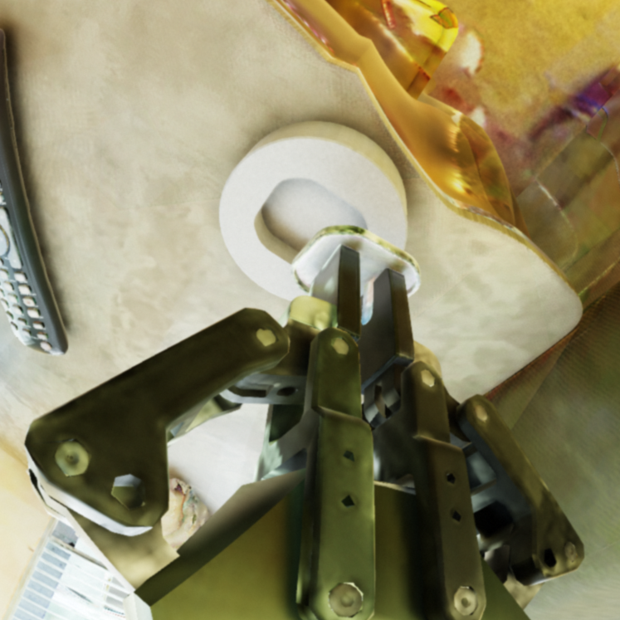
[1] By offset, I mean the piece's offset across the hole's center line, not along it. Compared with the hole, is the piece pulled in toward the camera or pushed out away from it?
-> Pulled in

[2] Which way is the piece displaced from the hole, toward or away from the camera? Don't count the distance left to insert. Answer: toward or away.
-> toward

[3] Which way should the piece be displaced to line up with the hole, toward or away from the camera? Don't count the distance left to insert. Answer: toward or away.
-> away

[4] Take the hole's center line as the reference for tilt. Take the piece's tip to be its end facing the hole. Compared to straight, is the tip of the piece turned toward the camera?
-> Yes

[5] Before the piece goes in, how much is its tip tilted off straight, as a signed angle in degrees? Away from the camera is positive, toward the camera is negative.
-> -13°

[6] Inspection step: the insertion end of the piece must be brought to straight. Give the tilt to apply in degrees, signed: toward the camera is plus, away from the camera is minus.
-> -13°

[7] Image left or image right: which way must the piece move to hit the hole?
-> Image left

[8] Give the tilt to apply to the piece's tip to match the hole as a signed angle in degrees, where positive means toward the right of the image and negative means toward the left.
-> +3°

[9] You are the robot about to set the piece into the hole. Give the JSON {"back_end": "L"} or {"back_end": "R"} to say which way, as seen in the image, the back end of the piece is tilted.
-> {"back_end": "R"}
